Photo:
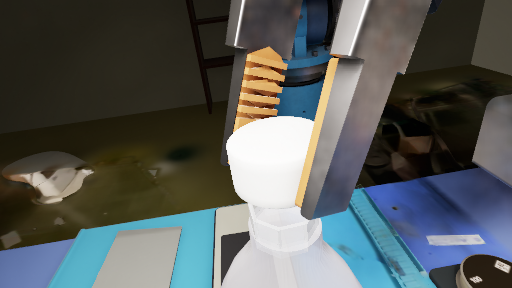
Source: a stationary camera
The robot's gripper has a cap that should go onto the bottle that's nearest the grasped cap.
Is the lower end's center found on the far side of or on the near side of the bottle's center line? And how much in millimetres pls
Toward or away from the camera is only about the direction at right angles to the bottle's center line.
2.8 mm to the near side
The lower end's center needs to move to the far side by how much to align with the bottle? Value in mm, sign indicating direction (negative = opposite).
2.8
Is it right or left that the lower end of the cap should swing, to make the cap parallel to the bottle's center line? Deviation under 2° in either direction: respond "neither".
neither
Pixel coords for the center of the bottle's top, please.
(282, 204)
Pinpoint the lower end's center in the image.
(280, 179)
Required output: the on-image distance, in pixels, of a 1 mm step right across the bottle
2.9
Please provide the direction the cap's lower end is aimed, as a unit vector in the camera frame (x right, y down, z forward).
[0.13, 0.88, 0.46]
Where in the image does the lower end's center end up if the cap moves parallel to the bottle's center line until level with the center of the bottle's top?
(283, 209)
